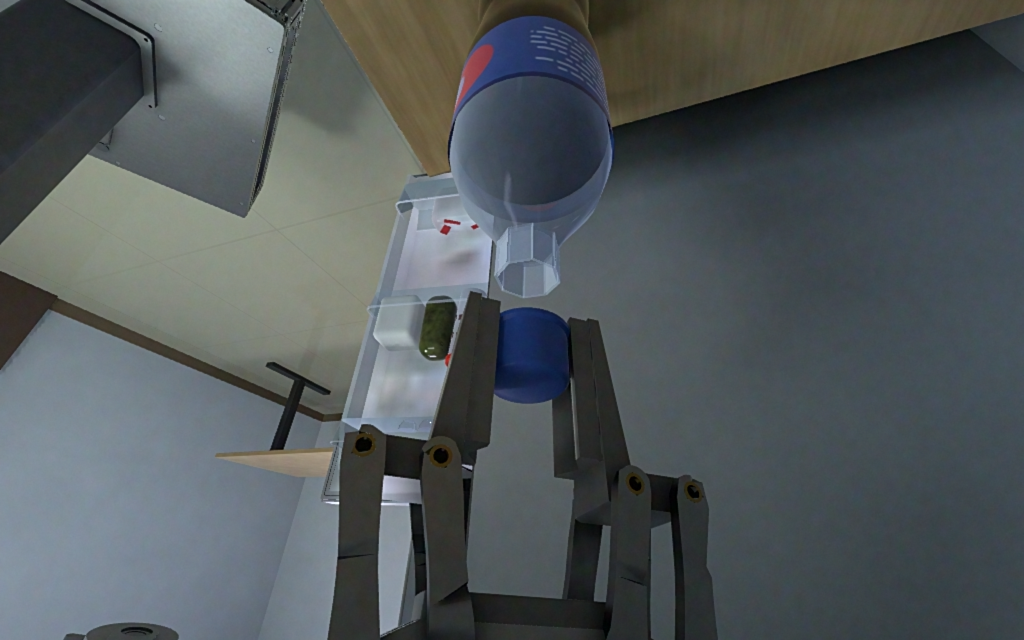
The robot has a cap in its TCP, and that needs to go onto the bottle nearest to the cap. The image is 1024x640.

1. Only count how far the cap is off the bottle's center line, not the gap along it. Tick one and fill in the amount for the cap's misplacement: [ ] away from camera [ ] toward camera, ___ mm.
Away from camera, 3.9 mm
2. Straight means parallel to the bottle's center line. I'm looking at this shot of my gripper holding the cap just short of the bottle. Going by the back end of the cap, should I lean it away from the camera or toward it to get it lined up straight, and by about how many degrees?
Away from the camera, 8°
